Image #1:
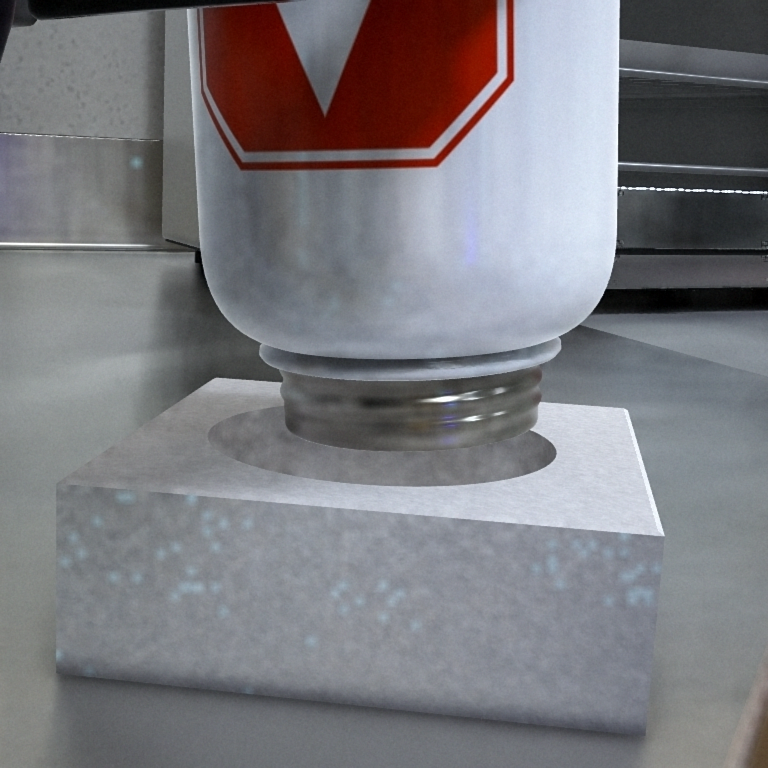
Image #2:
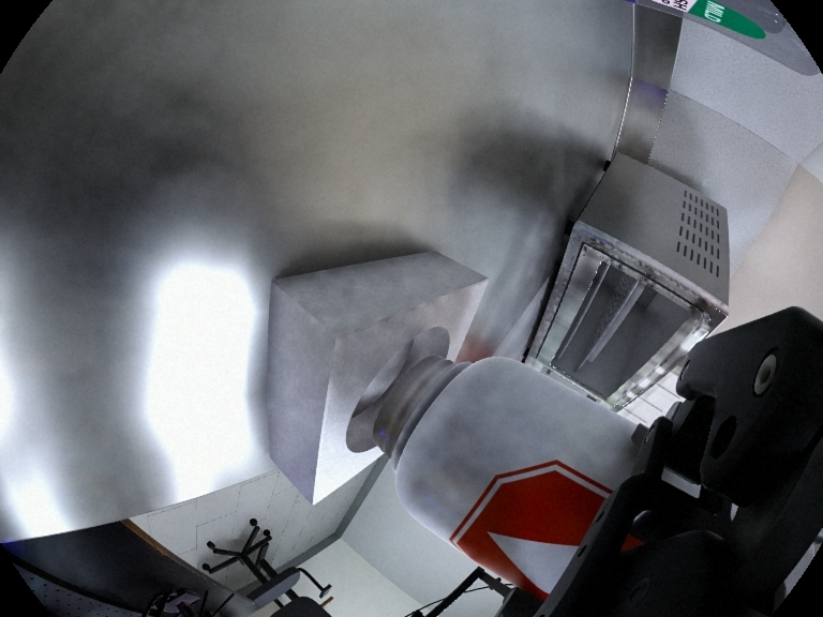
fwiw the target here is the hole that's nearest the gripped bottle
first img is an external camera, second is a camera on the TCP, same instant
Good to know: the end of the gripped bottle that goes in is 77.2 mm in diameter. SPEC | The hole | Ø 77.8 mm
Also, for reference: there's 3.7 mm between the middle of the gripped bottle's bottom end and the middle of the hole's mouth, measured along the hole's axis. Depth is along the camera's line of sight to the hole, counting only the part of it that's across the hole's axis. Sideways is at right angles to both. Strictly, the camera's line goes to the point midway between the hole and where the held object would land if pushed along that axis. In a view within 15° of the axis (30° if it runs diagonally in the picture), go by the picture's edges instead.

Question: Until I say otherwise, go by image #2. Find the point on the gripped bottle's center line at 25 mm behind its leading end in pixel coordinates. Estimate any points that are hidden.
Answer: (449, 428)
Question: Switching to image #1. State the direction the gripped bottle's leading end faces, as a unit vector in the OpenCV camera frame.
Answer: [0.03, 0.98, 0.20]
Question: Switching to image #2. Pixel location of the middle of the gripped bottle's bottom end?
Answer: (410, 402)
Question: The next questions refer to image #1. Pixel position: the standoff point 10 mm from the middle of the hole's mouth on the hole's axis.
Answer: (384, 395)
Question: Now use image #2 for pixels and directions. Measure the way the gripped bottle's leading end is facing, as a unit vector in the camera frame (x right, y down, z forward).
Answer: [-0.77, -0.42, 0.49]
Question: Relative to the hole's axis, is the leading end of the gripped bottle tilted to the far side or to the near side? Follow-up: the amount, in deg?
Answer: 3.7 deg to the far side
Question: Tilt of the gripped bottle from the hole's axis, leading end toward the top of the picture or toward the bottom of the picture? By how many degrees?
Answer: 2.3 deg down
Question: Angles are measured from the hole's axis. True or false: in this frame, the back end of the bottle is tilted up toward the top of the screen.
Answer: True
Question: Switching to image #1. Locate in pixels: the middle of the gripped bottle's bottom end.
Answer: (411, 420)
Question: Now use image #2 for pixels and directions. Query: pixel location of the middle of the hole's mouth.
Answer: (402, 393)
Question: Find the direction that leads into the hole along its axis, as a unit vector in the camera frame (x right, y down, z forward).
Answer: [-0.76, -0.48, 0.44]
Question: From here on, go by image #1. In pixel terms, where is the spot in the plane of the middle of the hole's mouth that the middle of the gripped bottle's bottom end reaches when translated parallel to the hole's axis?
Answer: (410, 436)
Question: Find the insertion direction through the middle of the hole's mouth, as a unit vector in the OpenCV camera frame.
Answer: [-0.05, 0.98, 0.19]
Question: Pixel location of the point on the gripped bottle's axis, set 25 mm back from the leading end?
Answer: (409, 311)
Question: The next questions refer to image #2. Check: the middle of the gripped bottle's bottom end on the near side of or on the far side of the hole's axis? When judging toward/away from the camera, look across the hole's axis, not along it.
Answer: Far side
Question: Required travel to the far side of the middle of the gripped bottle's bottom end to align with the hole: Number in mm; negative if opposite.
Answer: -7
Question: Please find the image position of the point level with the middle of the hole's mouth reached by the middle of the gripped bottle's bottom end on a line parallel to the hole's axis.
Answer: (405, 398)
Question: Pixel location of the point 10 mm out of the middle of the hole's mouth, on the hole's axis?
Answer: (418, 405)
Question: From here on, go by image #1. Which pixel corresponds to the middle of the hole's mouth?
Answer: (382, 438)
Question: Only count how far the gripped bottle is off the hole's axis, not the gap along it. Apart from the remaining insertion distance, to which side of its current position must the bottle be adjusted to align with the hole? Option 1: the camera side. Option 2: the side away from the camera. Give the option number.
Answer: 1
